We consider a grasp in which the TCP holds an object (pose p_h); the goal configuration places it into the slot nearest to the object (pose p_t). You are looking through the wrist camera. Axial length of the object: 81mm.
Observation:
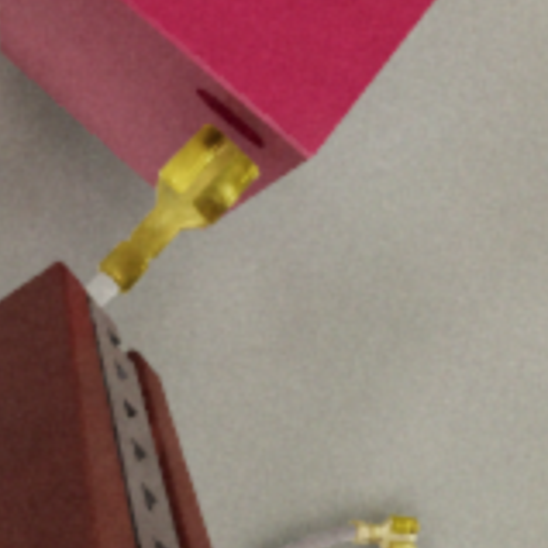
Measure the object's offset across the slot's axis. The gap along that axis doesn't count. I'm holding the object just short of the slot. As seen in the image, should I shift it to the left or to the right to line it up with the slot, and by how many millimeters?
To the left, 2.0 mm

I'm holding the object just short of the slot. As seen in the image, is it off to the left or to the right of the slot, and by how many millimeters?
To the right, 2.0 mm

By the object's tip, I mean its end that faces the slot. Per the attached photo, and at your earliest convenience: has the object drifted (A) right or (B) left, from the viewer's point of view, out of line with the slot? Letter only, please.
A

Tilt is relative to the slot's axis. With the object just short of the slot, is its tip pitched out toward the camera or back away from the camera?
Back away from the camera
